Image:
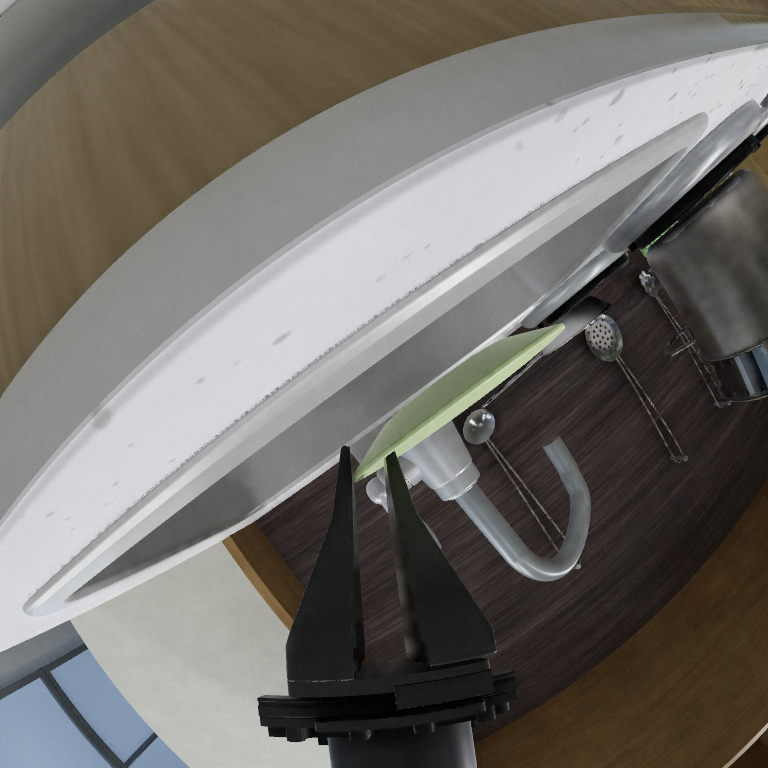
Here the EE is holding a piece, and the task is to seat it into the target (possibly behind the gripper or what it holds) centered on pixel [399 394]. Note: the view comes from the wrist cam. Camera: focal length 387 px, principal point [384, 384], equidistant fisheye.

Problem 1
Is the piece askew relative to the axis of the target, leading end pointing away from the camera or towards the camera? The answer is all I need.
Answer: away

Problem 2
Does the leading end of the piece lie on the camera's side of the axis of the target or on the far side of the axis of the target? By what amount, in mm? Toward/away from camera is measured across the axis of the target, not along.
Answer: Hard to tell from this view: somewhere between 3 mm to the camera's side and 12 mm to the far side. A closer look or another angle would help.

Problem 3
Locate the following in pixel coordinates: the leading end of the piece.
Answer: [445, 386]

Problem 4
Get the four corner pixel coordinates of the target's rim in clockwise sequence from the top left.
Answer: [51, 611], [698, 138], [545, 299], [250, 516]

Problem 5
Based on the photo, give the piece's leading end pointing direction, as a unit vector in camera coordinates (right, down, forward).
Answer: [-0.57, -0.80, 0.20]

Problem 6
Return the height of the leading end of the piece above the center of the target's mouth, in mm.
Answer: 7 mm

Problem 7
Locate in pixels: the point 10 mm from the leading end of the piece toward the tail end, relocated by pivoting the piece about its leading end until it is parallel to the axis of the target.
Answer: [461, 406]
